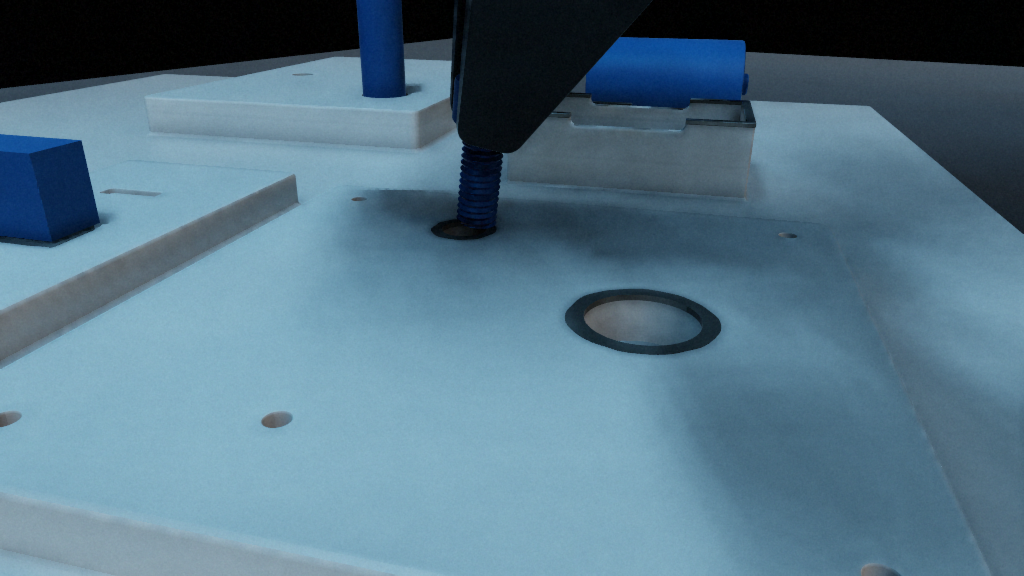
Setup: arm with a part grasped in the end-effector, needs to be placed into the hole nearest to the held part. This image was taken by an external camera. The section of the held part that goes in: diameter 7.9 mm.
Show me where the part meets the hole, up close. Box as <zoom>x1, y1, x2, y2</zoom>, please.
<zoom>390, 130, 530, 270</zoom>
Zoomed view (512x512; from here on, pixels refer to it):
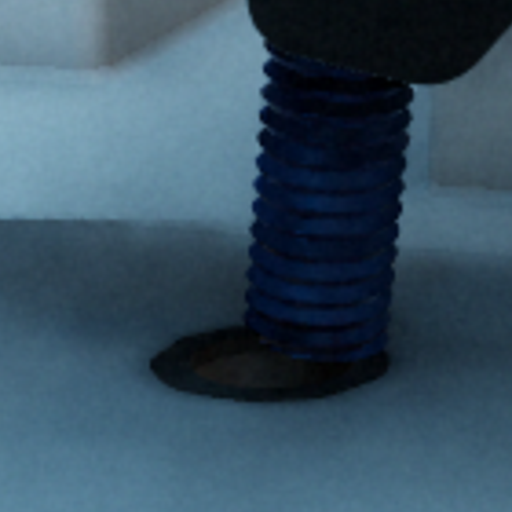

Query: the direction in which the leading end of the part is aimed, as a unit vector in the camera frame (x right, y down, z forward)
[-0.11, 0.87, 0.48]

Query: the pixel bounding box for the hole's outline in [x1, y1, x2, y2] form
[189, 336, 354, 387]

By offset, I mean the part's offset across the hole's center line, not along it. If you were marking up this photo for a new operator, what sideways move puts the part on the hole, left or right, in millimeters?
Left, 2.4 mm

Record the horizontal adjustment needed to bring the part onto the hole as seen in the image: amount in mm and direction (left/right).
2.4 mm left

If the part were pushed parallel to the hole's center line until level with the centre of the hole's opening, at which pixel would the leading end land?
(315, 347)

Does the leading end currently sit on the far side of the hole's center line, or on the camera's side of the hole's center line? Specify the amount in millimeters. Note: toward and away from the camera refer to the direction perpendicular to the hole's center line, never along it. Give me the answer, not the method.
2.3 mm to the far side

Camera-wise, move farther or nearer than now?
Nearer

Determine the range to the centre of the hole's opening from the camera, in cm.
14.3 cm

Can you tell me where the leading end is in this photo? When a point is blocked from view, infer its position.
(315, 332)

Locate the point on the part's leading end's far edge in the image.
(315, 303)

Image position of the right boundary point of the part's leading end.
(388, 338)

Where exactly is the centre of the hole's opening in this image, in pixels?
(271, 361)

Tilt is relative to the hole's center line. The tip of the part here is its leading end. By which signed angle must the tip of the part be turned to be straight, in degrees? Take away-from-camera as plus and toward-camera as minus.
-6°

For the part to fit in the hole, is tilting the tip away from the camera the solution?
No

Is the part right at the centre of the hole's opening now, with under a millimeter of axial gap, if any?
Yes

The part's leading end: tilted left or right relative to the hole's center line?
Left

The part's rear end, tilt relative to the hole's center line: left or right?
Right
